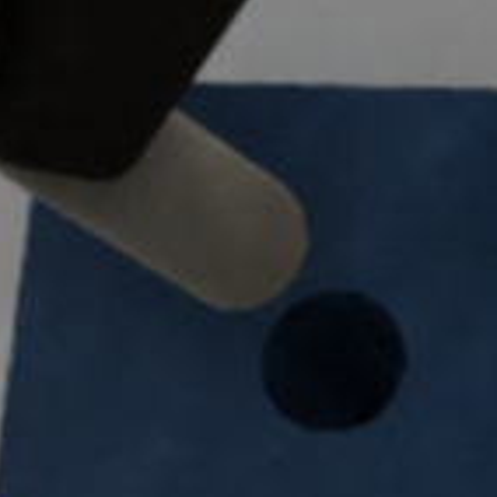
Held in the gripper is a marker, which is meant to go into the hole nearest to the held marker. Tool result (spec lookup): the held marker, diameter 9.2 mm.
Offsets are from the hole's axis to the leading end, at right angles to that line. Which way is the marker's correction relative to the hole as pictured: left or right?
Right

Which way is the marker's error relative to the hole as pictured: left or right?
Left

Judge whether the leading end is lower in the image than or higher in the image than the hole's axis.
Higher

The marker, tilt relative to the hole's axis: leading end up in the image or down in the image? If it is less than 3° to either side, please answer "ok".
Up

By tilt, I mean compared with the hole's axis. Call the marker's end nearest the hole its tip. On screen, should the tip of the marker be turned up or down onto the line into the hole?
down

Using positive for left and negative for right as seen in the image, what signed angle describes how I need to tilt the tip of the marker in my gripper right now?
7°

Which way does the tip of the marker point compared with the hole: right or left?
Right

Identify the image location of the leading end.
[246, 244]

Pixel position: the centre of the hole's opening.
[333, 360]

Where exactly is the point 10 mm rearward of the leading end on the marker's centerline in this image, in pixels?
[187, 206]

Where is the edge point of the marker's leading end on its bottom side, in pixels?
[247, 313]

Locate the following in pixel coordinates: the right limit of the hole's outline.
[406, 356]

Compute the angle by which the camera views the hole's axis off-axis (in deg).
22°

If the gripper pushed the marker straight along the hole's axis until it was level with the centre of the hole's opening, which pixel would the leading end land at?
[321, 344]

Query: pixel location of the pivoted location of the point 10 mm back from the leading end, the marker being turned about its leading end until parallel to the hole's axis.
[207, 193]
